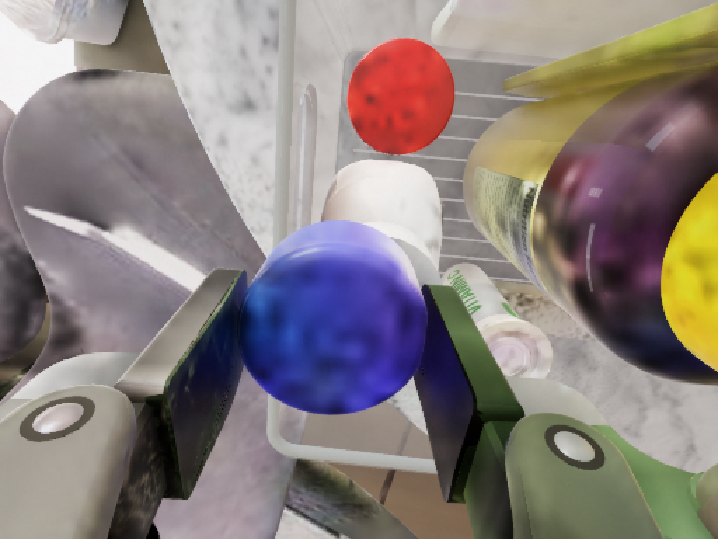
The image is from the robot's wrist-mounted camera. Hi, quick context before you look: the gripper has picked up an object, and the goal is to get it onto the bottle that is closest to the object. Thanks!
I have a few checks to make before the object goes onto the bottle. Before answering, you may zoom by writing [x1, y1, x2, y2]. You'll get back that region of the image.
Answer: [140, 120, 540, 520]
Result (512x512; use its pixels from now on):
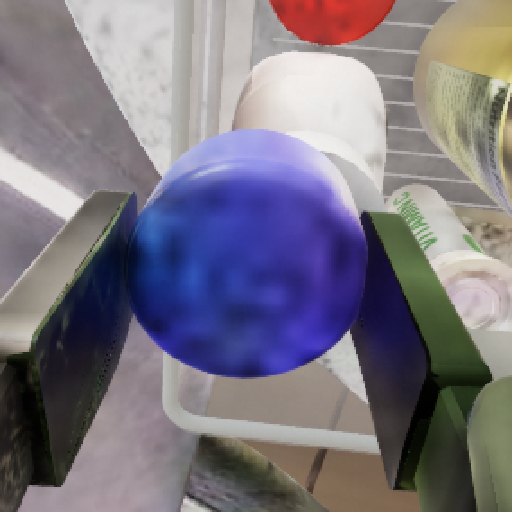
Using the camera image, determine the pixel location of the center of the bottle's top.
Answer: [300, 239]
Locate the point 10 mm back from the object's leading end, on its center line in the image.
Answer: [249, 261]
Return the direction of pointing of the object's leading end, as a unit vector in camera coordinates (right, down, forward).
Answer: [-0.01, -0.41, 0.91]
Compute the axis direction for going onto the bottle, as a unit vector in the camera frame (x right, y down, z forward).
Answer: [0.05, -0.32, 0.95]
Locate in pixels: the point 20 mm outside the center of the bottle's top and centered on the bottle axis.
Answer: [298, 291]
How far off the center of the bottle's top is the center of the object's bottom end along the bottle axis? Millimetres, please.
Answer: 5.2 mm
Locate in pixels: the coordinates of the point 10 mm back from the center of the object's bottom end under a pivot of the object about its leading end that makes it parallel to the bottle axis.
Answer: [246, 256]
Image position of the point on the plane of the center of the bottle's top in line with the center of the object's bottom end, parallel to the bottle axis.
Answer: [255, 221]
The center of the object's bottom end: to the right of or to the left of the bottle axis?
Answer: Left
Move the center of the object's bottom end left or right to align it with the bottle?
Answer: Right
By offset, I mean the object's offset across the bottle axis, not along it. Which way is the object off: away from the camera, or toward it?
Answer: toward
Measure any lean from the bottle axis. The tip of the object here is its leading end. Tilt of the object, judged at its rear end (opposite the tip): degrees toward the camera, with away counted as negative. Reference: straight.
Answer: -5.1°
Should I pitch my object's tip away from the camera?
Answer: Yes.
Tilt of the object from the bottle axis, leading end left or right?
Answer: Left
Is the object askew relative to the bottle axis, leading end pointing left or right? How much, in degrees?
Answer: 3.7 degrees left
